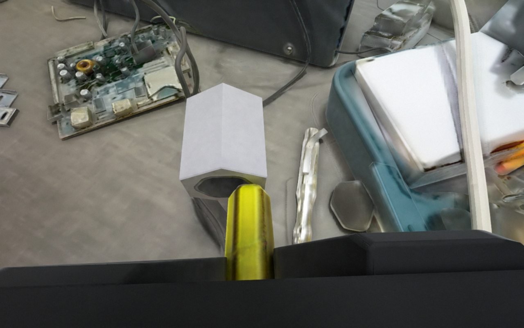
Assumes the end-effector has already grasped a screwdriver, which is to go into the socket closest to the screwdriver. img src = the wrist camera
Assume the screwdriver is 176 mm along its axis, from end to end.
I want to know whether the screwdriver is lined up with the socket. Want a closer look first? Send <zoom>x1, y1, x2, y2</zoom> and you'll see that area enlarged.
<zoom>170, 130, 340, 300</zoom>
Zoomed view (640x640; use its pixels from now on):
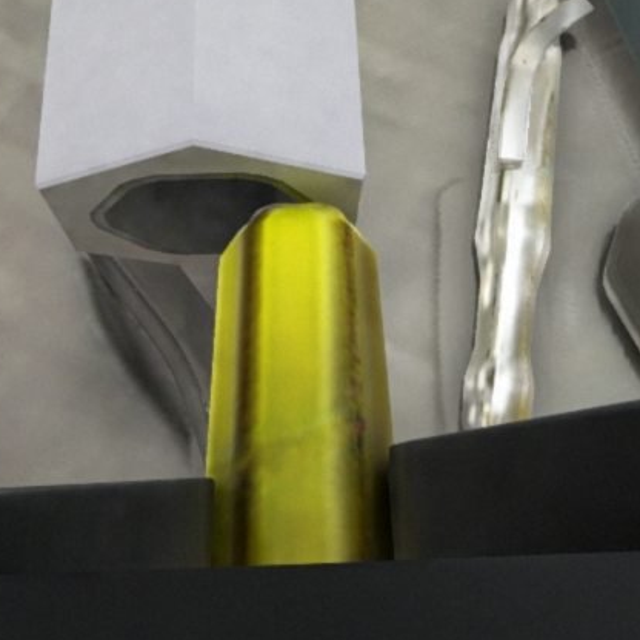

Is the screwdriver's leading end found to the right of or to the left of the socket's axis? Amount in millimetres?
Right, 11.0 mm

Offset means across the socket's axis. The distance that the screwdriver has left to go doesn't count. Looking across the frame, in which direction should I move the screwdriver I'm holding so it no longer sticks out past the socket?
To the left.

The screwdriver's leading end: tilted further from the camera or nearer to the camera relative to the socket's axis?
Further

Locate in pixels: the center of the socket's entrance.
(209, 217)

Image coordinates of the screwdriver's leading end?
(296, 223)

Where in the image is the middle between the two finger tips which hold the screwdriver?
(302, 530)

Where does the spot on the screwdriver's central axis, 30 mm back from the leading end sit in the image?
(302, 455)

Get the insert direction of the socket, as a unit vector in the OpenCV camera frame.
[-0.05, -0.90, 0.44]

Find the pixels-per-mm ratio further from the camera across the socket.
2.9

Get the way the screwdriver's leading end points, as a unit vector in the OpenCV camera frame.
[-0.06, -0.77, 0.64]

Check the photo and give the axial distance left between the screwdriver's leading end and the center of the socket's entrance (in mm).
1.1 mm

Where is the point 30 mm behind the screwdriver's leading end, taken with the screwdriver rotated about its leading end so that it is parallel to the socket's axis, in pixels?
(304, 472)

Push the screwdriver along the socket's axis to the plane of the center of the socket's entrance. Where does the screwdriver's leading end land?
(296, 215)
